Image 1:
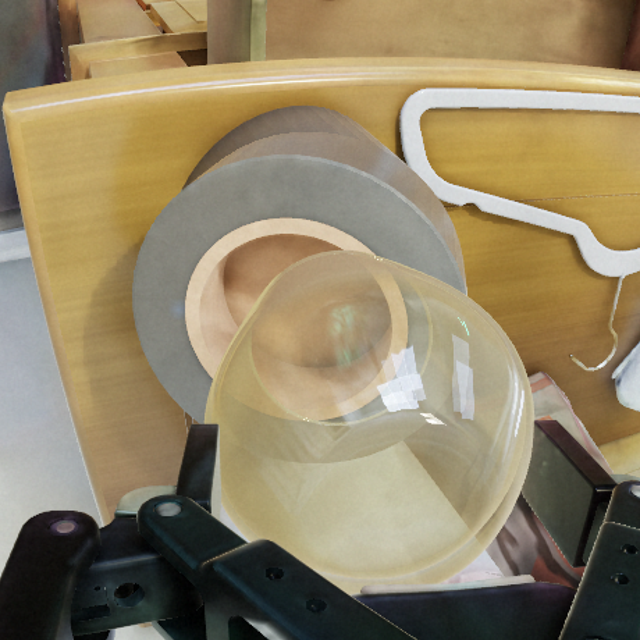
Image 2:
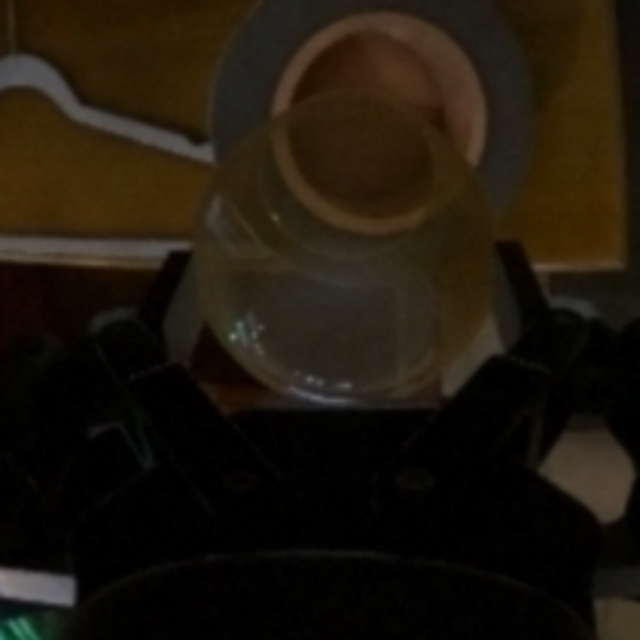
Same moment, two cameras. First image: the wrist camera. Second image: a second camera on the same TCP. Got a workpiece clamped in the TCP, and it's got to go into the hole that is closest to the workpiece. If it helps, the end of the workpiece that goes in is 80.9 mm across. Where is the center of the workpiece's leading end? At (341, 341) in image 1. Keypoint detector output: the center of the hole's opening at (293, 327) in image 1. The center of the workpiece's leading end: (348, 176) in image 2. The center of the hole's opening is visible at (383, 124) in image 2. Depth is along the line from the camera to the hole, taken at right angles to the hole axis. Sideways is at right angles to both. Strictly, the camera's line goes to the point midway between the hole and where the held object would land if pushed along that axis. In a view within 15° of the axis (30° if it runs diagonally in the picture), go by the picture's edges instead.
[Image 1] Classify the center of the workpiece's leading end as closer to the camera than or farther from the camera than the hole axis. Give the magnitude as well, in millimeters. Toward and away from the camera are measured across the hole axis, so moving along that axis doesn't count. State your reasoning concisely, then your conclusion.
Image 1: leading end at (341, 341), hole at (293, 327)
Image 2: leading end at (348, 176), hole at (383, 124)
Let g be the gap along the axis, d the offset away from image 1's camera, and s the offset to the right in image 1
s ≈ 19.7 mm
In image 1 it looks -1.9 mm out along the axis: 0.49 g + 0.87 d - 0.06 s = -1.9
In image 2 it looks 23.3 mm across the axis (down is positive): -0.99 d + 0.15 s = 23.3
Solving: g = 35.0 mm, d = -20.6 mm
Final answer: closer, 20.6 mm
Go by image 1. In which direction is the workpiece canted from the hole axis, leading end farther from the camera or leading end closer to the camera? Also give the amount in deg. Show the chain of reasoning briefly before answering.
Leading end at (341, 341)
50 mm back along its center line: (361, 400)
If it were straight, that would be at (319, 419)
The difference has a component of 28.0 px closer to the camera
At about 2.74 px/mm, that's 28.0 / 2.74 = 10.2 mm
Its tail end leans asin(10.2 / 50) = 12° that way, so its leading end points farther from the camera
Final answer: farther, 12 degrees
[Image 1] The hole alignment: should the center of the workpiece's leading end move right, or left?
left
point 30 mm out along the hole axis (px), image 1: (278, 362)
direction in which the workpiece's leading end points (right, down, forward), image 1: [-0.03, -0.40, 0.92]
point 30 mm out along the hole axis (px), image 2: (403, 132)
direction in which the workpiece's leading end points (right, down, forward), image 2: [-0.01, -0.30, 0.95]
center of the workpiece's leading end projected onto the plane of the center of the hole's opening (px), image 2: (330, 162)
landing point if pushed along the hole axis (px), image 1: (351, 301)
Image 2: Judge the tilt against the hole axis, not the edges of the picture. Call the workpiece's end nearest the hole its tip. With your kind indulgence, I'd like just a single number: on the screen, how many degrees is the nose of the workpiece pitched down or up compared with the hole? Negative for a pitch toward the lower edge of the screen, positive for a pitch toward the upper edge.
+15°
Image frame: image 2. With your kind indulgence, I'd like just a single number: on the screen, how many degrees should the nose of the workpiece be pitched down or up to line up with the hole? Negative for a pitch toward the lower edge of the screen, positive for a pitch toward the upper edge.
-15°
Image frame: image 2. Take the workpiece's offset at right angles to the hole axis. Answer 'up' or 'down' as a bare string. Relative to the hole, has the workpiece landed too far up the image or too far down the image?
down
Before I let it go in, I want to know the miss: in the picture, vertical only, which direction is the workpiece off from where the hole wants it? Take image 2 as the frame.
Down
